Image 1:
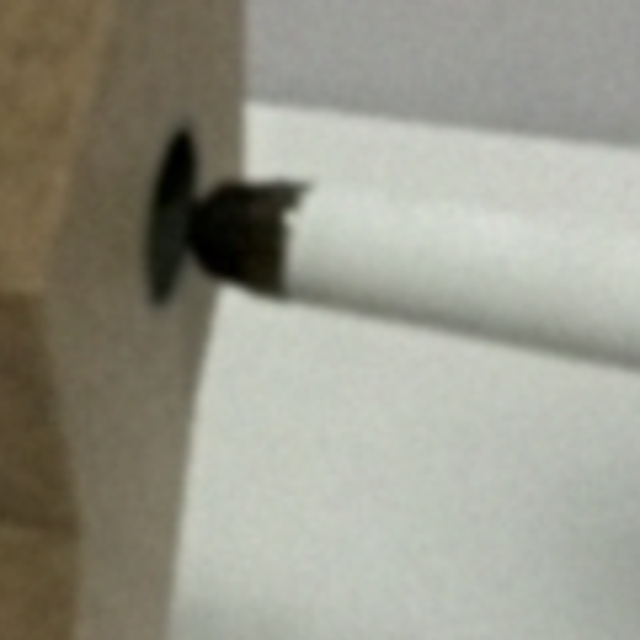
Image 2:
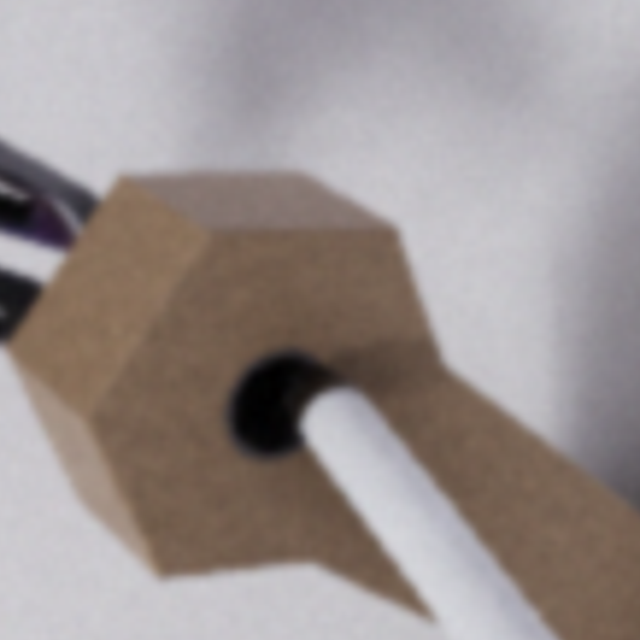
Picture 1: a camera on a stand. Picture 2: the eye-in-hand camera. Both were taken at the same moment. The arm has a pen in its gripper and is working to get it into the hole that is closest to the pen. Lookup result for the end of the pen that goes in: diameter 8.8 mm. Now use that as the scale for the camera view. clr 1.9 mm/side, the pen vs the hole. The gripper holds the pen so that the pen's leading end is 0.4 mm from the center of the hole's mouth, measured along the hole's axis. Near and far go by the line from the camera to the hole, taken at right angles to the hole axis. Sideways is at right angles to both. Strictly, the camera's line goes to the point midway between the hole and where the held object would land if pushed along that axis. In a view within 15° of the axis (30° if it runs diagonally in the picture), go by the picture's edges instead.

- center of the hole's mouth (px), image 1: (173, 218)
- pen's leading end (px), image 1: (191, 224)
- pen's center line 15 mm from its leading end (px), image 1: (390, 260)
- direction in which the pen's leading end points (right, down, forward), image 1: [-0.87, -0.22, 0.43]
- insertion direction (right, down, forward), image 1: [-0.94, -0.17, 0.28]
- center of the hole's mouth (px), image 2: (279, 405)
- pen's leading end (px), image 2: (306, 381)
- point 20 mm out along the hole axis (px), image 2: (362, 469)
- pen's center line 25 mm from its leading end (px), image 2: (391, 491)
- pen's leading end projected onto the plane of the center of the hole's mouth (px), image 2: (304, 380)
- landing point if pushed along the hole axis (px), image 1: (186, 224)

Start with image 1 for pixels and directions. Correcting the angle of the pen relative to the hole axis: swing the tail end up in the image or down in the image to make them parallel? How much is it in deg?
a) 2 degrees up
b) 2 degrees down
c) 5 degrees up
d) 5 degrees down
a

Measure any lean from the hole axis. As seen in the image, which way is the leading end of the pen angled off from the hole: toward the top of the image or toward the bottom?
top

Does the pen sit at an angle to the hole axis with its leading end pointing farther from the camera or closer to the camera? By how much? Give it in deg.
10 degrees farther

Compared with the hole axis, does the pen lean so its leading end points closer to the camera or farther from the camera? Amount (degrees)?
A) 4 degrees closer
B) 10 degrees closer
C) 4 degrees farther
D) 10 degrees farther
D

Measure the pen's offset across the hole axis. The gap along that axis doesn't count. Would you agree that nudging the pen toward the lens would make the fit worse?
No

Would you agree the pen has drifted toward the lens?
No

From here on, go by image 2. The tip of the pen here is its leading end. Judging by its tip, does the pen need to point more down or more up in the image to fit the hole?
down

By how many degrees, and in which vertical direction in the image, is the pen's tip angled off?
10° up

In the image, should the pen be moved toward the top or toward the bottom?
Bottom

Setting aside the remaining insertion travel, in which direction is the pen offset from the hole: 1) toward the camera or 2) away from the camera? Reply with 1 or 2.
2

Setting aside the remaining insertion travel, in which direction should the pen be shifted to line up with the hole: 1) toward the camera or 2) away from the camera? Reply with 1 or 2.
1
